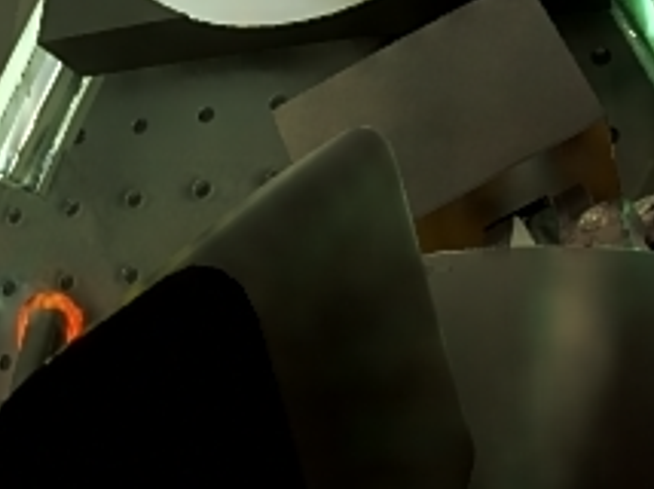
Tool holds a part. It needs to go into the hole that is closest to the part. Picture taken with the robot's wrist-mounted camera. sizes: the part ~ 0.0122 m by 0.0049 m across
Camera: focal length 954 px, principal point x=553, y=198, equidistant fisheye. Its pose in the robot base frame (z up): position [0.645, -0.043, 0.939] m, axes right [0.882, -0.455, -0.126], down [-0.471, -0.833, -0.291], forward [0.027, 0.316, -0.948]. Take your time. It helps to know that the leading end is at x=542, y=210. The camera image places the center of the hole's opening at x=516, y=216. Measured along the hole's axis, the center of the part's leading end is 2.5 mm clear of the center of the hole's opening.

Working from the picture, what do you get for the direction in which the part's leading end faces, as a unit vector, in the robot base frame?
[0.00, 1.00, 0.08]
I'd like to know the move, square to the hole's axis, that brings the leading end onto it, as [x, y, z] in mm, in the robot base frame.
[-5.1, 0.0, -3.1]
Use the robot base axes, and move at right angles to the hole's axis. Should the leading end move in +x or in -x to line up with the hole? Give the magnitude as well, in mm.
5.1 mm -x
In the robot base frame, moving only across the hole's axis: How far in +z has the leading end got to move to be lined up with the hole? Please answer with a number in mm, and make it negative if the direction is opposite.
-3.1
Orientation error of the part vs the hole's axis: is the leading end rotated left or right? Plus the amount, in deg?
0°
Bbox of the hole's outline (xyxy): [484, 196, 547, 236]
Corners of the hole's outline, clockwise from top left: x=484, y=228, x=543, y=196, x=547, y=205, x=489, y=236
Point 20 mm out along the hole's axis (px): x=561, y=301
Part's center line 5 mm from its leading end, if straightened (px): x=553, y=231
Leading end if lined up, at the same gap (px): x=522, y=226
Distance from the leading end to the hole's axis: 6.0 mm
